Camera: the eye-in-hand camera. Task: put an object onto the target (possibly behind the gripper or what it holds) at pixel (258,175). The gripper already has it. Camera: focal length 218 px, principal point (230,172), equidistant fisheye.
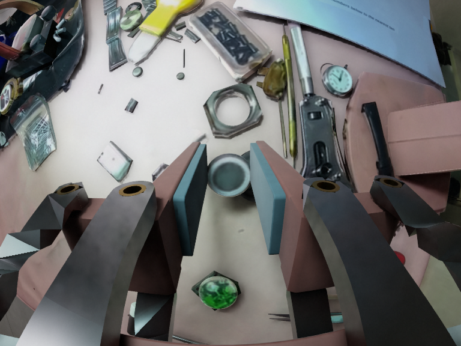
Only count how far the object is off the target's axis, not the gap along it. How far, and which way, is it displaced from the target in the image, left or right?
17.9 mm left
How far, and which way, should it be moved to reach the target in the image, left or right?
17.9 mm right
